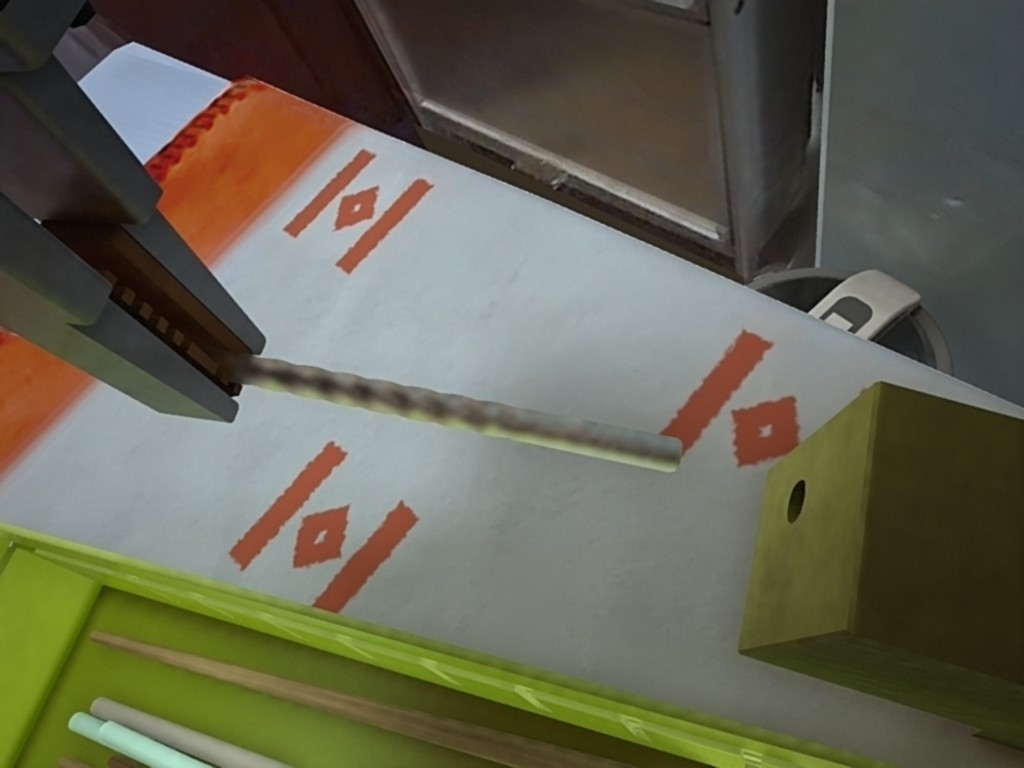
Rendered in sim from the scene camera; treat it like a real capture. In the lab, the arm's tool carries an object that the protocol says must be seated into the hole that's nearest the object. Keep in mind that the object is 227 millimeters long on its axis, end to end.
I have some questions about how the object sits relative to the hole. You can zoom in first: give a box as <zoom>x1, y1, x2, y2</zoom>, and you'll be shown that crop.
<zoom>390, 280, 830, 720</zoom>
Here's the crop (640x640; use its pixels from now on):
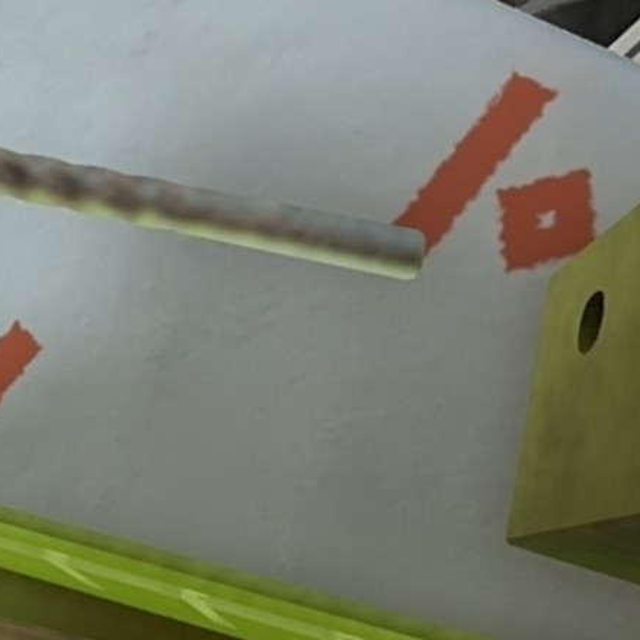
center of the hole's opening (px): [590, 321]
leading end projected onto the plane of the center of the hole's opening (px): [599, 307]
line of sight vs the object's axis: 84 degrees
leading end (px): [421, 256]
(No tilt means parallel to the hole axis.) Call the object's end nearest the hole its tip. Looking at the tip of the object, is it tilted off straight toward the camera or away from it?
Toward
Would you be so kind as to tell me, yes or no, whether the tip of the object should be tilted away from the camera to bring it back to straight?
Yes
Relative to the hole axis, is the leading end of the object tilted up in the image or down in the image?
up
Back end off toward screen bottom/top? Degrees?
Toward screen bottom, 5°
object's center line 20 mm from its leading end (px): [248, 221]
